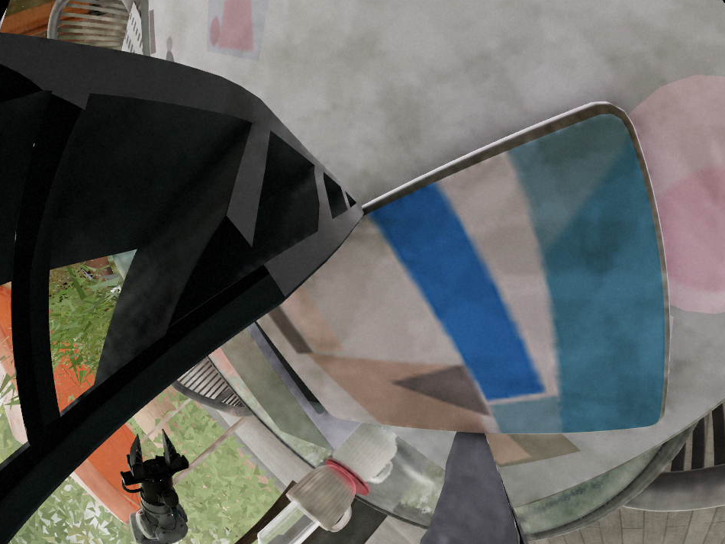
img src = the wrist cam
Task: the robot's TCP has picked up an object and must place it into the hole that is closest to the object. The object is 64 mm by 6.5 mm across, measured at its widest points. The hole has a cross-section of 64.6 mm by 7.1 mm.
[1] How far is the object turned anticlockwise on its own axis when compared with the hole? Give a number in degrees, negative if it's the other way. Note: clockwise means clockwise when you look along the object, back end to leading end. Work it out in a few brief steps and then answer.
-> Across its leading end, its midline runs from (236, 280) to (335, 411)
Matched to the hole, that would run from (242, 276) to (331, 416)
So it's rolled about 6° anticlockwise
Answer: 6
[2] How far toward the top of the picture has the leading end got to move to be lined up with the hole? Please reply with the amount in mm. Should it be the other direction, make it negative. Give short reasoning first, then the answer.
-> Leading end at (288, 352), hole at (279, 344)
Gap along the axis ≈ 6.8 mm
Pushed straight in, it lands at (280, 352)
Its miss has a component of 8.2 px toward the bottom of the picture
Scale that way ≈ 2.69 px/mm
Offset = 8.2 / 2.69 = 3.0 mm
Answer: 3.0
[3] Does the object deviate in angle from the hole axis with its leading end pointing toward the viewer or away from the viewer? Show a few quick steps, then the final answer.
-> If it were straight, the object would be seen about 26° from end-on
It's seen about 31° from end-on
Its back end leans 31 - 26 = 5° away from the viewer, so its leading end points toward the viewer
Answer: Toward
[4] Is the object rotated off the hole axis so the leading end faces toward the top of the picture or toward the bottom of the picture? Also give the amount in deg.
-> Up, 1°
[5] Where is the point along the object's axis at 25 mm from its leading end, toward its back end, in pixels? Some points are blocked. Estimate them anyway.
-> (333, 348)
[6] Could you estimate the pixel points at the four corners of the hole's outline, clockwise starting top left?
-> (225, 274), (240, 265), (331, 404), (319, 416)
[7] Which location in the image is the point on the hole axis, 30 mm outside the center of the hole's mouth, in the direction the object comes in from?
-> (321, 338)
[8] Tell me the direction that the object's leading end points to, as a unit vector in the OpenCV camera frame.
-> [-0.67, 0.20, 0.72]
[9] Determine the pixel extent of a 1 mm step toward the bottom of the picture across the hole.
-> 2.7
